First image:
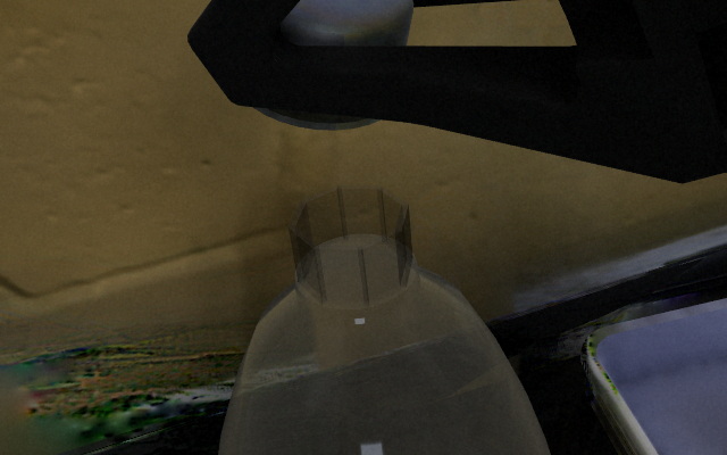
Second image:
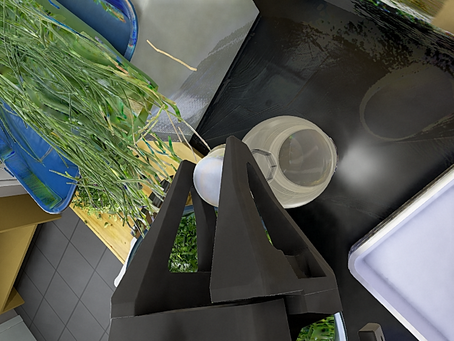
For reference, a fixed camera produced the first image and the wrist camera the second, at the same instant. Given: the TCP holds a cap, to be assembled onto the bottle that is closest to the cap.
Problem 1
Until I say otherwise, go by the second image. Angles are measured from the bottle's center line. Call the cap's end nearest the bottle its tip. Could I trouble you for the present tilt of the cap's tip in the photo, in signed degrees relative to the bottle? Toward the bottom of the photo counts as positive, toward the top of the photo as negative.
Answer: -16°
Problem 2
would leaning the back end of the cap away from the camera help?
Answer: no
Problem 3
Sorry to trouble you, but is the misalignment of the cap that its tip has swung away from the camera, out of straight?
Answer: No
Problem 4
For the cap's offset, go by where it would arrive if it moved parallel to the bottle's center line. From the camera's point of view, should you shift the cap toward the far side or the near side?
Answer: The near side
